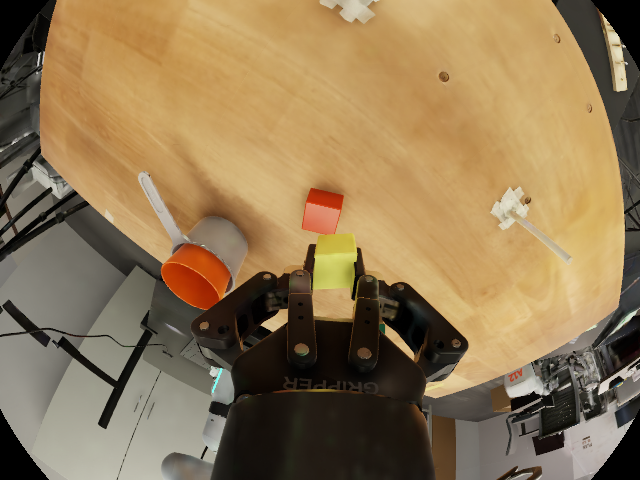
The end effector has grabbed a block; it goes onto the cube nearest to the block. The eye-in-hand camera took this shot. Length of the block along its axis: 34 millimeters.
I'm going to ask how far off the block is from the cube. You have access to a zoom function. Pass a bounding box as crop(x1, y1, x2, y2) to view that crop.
crop(270, 180, 410, 320)
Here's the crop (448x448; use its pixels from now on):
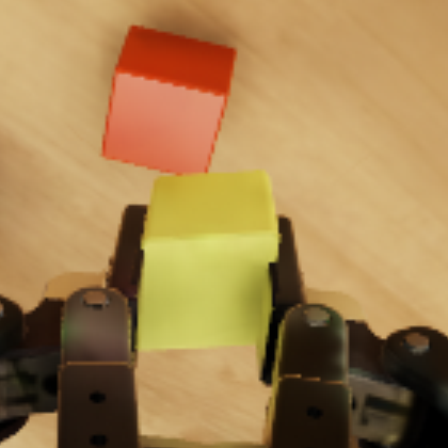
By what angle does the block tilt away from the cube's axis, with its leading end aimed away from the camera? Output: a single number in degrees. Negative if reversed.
16
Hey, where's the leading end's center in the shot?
[205, 223]
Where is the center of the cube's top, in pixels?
[161, 128]
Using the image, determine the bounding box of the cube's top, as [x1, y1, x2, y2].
[99, 68, 229, 183]
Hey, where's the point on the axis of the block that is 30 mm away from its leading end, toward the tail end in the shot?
[203, 284]
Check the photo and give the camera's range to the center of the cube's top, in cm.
23.0 cm
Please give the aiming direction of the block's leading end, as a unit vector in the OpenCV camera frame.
[0.06, -0.40, 0.91]
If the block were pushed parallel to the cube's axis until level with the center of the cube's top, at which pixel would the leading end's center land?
[220, 137]
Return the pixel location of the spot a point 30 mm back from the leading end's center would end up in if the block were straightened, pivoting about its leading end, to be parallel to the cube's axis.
[189, 311]
